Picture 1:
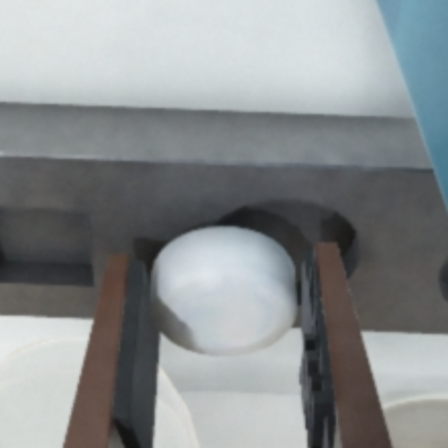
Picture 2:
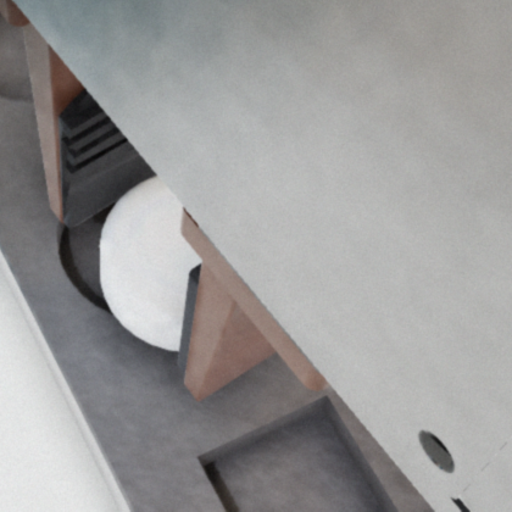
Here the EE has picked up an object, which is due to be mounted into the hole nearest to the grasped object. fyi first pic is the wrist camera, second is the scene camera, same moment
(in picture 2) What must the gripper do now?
Shift the object 0.68 cm left and 1.05 cm away from the camera. Then slide it straight in.
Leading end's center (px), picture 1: (222, 275)
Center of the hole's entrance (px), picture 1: (277, 258)
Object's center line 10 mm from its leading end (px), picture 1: (223, 310)
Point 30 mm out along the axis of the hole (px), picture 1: (287, 372)
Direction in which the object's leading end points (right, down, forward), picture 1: [0.05, -0.74, 0.67]
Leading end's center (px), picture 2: (186, 273)
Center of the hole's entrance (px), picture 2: (152, 234)
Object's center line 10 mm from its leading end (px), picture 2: (188, 248)
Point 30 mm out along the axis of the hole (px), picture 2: (153, 151)
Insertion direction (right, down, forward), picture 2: [0.06, 0.48, 0.87]
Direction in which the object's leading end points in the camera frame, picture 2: [0.06, 0.48, 0.88]
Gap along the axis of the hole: 0.50 cm
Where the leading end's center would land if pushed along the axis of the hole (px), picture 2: (185, 285)
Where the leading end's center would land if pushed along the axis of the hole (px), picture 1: (222, 258)
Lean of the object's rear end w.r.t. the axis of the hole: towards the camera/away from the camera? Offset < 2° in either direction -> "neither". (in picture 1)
neither
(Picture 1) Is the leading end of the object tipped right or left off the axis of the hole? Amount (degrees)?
0°
